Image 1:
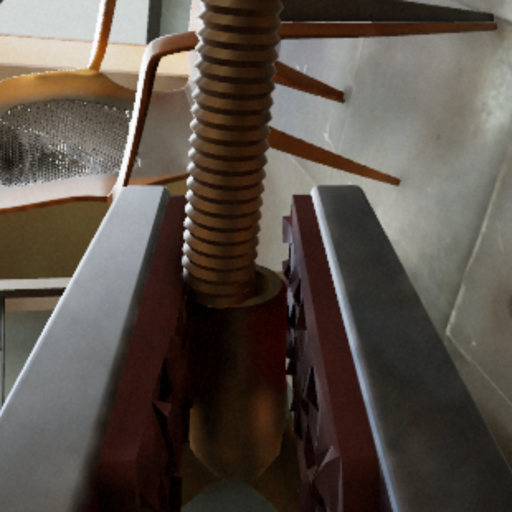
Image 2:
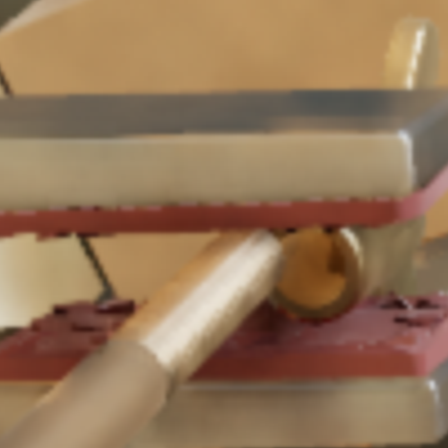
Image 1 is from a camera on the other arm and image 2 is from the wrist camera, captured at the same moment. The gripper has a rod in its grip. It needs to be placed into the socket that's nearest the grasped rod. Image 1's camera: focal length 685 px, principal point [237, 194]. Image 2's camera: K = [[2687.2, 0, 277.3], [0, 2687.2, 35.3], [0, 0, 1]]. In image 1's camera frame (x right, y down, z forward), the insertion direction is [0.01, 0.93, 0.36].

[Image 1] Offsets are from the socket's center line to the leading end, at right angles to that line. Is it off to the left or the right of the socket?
left

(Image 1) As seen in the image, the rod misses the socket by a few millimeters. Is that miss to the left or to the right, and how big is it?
To the left, 1.7 mm

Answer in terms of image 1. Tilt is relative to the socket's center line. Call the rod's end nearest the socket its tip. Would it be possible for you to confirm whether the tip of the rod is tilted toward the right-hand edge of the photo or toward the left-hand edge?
It is tilted toward the left-hand edge.

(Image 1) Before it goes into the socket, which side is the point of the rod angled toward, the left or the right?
It's angled toward the left.

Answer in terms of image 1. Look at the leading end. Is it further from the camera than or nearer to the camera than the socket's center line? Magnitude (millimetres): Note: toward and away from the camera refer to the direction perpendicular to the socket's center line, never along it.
Nearer, 4.4 mm

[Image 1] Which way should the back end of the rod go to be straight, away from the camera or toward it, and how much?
Away from the camera, 2 degrees.

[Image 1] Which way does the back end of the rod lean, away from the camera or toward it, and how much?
Toward the camera, 2 degrees.

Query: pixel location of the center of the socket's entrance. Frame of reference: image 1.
[235, 283]

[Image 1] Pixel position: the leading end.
[216, 295]

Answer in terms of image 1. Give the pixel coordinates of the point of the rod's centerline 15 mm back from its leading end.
[230, 130]

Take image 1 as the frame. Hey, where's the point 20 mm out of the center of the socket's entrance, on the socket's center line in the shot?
[233, 69]

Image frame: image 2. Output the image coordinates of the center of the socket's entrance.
[309, 268]

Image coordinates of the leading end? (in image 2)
[252, 255]

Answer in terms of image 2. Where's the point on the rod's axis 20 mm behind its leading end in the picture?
[159, 347]

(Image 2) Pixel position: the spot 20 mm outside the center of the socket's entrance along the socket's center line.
[224, 339]

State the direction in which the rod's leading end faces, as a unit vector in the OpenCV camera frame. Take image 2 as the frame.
[0.34, -0.28, 0.90]

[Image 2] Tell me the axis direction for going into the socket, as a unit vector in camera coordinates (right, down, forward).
[0.33, -0.19, 0.93]

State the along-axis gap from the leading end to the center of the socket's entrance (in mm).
1.2 mm

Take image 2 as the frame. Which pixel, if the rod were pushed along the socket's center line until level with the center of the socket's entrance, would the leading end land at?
[256, 251]

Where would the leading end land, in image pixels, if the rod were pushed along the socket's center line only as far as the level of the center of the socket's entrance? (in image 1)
[216, 307]

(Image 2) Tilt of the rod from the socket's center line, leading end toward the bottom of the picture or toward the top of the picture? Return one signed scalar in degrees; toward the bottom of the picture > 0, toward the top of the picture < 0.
-5

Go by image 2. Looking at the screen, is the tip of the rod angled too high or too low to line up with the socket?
Too high
